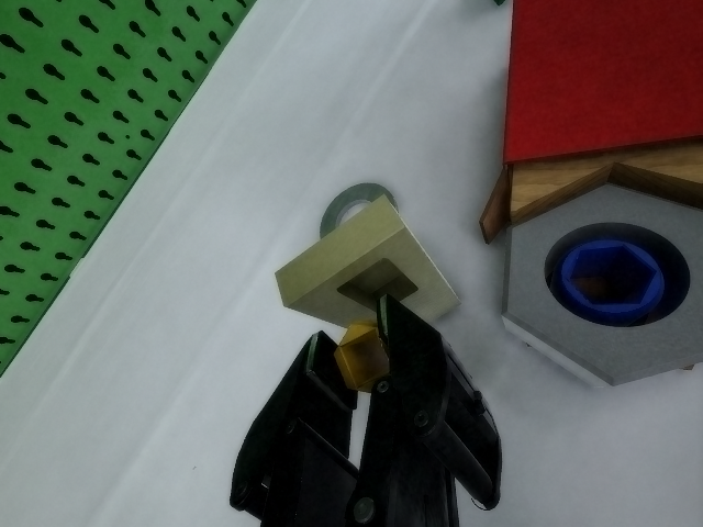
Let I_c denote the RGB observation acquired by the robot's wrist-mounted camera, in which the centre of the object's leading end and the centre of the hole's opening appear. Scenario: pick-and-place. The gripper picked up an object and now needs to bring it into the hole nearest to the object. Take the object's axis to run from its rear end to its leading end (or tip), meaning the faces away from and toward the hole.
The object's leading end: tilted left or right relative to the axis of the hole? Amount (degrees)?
Left, 0.2°
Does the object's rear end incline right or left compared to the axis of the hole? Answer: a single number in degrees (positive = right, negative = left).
+0.2
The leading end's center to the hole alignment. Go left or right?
Right
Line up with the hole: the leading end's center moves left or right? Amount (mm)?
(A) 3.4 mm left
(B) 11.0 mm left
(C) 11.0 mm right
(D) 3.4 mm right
C
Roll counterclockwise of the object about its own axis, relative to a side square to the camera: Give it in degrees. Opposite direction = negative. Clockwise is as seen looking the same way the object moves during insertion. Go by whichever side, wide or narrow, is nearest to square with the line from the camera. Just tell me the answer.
+19.4
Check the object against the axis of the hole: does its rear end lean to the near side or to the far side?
Far side
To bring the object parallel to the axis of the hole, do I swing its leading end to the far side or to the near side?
Far side
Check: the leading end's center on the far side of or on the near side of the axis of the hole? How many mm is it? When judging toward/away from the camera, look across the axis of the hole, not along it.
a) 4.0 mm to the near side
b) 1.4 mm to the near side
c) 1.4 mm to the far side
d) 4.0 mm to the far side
a
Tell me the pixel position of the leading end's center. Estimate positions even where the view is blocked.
(370, 319)
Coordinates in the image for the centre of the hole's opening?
(381, 289)
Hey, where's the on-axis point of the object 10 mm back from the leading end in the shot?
(380, 339)
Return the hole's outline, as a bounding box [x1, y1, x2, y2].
[334, 256, 419, 313]
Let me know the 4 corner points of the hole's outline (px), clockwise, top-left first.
(334, 290), (385, 256), (419, 289), (379, 313)
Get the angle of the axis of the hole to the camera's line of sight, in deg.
64.2°
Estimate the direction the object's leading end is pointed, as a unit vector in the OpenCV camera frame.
[-0.41, -0.86, 0.31]
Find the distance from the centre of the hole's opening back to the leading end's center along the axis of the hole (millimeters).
13.5 mm
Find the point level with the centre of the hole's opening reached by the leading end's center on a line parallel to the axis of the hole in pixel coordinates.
(360, 295)
